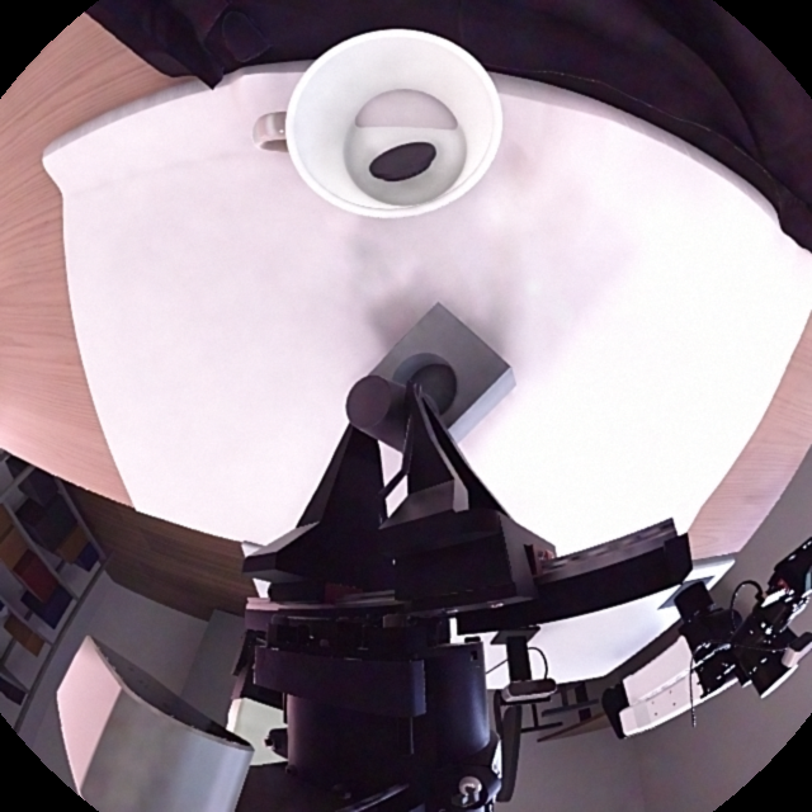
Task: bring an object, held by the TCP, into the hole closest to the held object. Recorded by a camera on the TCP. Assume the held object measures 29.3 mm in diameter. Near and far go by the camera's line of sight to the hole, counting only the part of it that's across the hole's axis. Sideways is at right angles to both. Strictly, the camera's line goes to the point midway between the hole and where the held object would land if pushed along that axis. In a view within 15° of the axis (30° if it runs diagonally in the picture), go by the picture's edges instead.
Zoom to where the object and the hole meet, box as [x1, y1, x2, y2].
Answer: [280, 300, 490, 510]
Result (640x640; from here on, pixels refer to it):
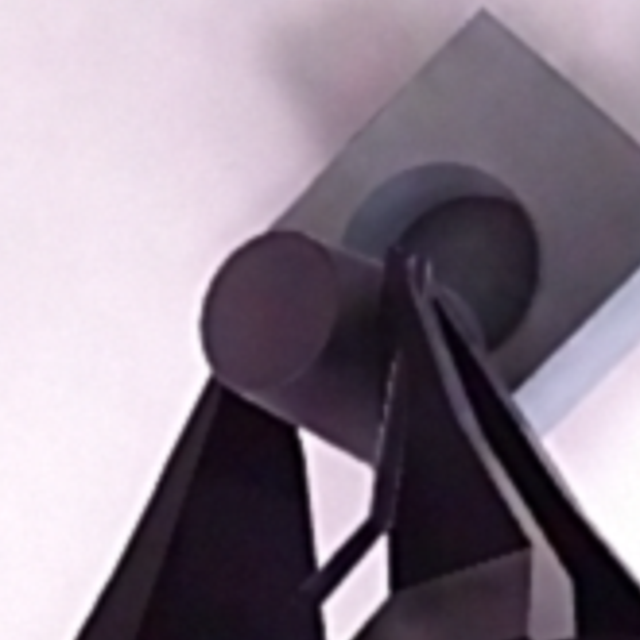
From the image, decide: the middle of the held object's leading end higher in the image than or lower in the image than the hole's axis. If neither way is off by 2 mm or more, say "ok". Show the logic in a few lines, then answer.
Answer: Leading end at (398, 372), hole at (434, 265)
Gap along the axis ≈ 5.7 mm
Pushed straight in, it lands at (411, 376)
Its miss has a component of 111.0 px down in the image
Scale that way ≈ 6.38 px/mm
Offset = 111.0 / 6.38 = 17.4 mm
Final answer: Lower
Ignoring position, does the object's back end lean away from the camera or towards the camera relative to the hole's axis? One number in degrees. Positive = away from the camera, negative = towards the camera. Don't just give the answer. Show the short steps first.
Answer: Leading end at (398, 372)
30 mm back along its center line: (285, 319)
If it were straight, that would be at (315, 349)
The difference has a component of 41.5 px away from the camera
At about 7.1 px/mm, that's 41.5 / 7.1 = 5.8 mm
Its back end leans asin(5.8 / 30) = 11° that way, so its leading end points towards the camera
Final answer: 11
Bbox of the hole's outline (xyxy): [336, 162, 539, 372]
